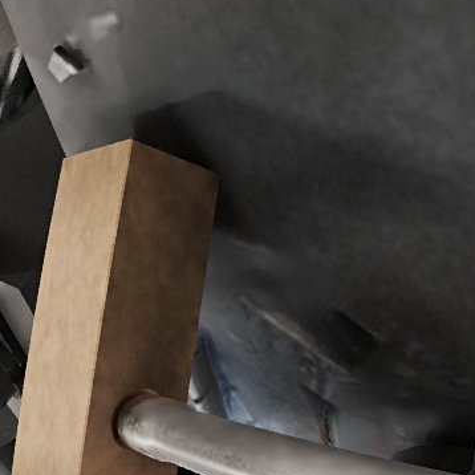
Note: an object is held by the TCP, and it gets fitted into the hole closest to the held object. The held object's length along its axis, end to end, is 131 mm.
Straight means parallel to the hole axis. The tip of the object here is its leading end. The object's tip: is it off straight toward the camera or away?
Away, by 9°.

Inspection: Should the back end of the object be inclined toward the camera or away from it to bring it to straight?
The back end should be inclined 9° away from the camera.

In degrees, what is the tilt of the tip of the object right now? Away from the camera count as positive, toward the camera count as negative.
+9°

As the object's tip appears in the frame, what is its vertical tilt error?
Tip tilted up
